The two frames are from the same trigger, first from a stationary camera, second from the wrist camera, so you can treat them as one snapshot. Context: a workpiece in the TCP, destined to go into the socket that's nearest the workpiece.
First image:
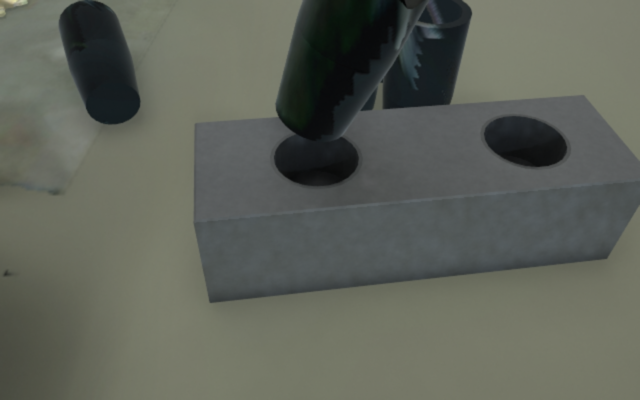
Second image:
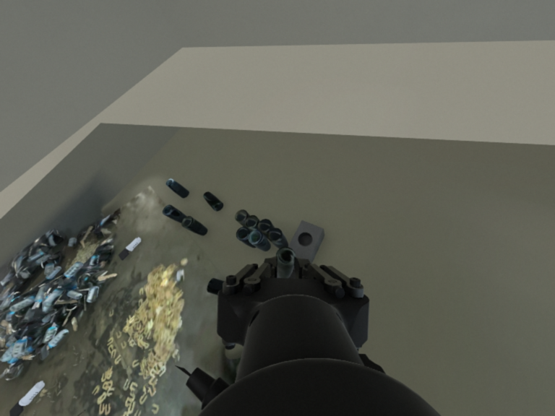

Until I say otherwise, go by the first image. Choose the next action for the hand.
Tilt the workpiece's rear end 18.4 deg left and 5.5 deg to the far side, pivoting on its leading end. Move the workpiece 1.4 mm right and 1.3 mm to the near side. Then guide it straight in.
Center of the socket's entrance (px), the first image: (316, 157)
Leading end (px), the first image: (311, 113)
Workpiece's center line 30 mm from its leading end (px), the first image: (358, 11)
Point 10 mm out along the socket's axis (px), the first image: (317, 126)
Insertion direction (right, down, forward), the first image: [-0.02, 0.71, 0.70]
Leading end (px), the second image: (284, 272)
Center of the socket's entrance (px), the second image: (287, 273)
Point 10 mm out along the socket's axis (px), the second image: (286, 272)
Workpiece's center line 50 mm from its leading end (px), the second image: (285, 256)
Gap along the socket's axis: 13.0 mm
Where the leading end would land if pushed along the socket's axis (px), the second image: (286, 273)
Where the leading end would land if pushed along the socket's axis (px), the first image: (311, 153)

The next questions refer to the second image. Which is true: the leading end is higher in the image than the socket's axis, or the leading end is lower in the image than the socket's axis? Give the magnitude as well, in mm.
Lower, 0.3 mm
